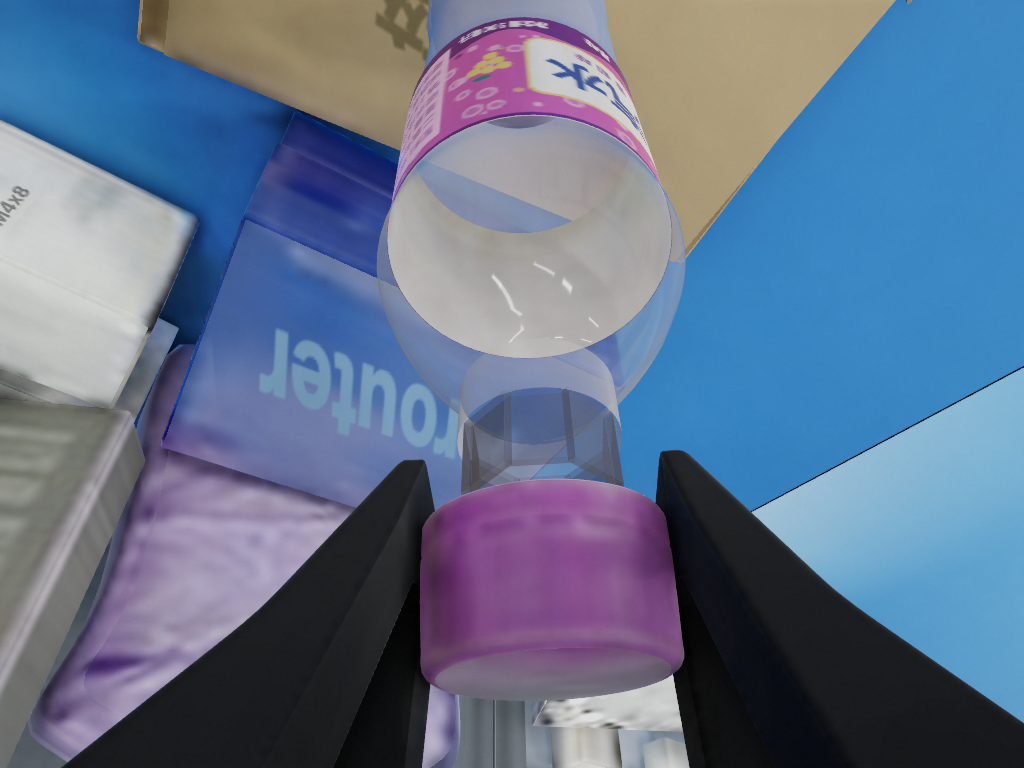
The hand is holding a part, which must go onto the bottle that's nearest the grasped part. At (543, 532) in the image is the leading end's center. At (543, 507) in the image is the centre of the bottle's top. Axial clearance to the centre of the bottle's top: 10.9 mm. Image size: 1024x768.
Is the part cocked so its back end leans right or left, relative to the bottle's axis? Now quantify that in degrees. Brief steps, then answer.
Leading end at (543, 532)
10 mm back along its center line: (548, 613)
If it were straight, that would be at (547, 608)
The difference has a component of 0.6 px right
At about 8.68 px/mm, that's 0.6 / 8.68 = 0.1 mm
Its back end leans asin(0.1 / 10) = 1° that way, so its leading end points left
Final answer: right, 1 deg
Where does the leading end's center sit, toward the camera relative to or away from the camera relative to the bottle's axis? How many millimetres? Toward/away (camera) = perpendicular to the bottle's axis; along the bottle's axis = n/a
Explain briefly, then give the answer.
Leading end at (543, 532), bottle at (543, 507)
Gap along the axis ≈ 10.9 mm
Pushed straight on, it lands at (539, 462)
Its miss has a component of 44.5 px toward the camera
Scale that way ≈ 4.19 px/mm
Offset = 44.5 / 4.19 = 10.6 mm
Final answer: toward, 10.6 mm
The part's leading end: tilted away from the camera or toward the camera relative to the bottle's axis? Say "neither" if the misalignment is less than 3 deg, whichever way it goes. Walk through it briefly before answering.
If it were straight, the part would be seen about 58° from end-on
It's seen about 68° from end-on
Its back end leans 68 - 58 = 10° away from the camera, so its leading end points toward the camera
Final answer: toward
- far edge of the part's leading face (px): (545, 573)
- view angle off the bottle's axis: 56 deg
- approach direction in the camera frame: [-0.02, -0.72, 0.70]
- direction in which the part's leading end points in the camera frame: [-0.04, -0.82, 0.57]
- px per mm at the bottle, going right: 6.8
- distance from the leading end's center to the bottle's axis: 10.6 mm
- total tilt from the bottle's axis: 10 deg
